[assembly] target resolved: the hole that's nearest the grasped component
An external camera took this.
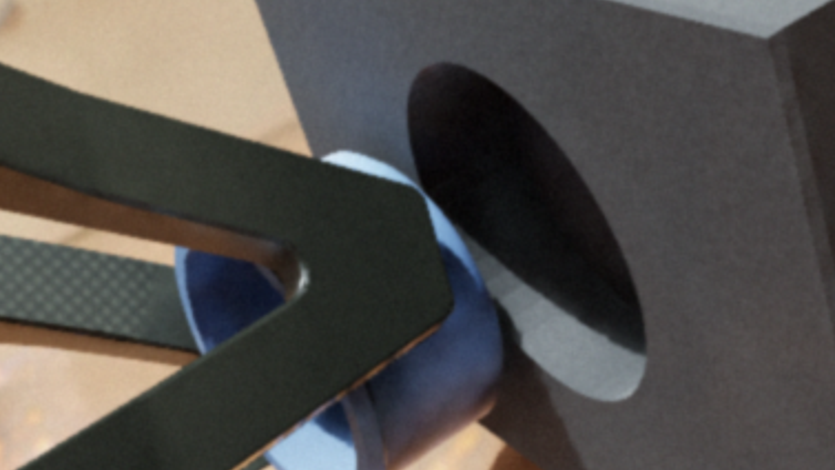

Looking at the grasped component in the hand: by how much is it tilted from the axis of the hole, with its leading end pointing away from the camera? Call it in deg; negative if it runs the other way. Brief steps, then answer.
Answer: If it were straight, the grasped component would be seen about 71° from end-on
It's seen about 64° from end-on
Its back end leans 71 - 64 = 7° closer to the camera, so its leading end points farther from the camera
Answer: 7
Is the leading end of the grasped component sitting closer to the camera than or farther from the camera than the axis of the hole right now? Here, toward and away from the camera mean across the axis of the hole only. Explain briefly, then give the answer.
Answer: Leading end at (414, 278), hole at (517, 233)
Gap along the axis ≈ 2.4 mm
Pushed straight in, it lands at (432, 268)
Its miss has a component of 90.3 px farther from the camera
Scale that way ≈ 3.61 px/mm
Offset = 90.3 / 3.61 = 25.0 mm
Answer: Farther
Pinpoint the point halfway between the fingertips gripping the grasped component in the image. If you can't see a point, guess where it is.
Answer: (377, 315)
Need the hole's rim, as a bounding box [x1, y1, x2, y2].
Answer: [407, 63, 645, 399]
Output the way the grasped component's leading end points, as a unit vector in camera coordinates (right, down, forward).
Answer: [0.80, -0.42, 0.42]
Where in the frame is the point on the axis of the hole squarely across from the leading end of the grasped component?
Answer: (497, 245)
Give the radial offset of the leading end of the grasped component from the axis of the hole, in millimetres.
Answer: 25.1 mm
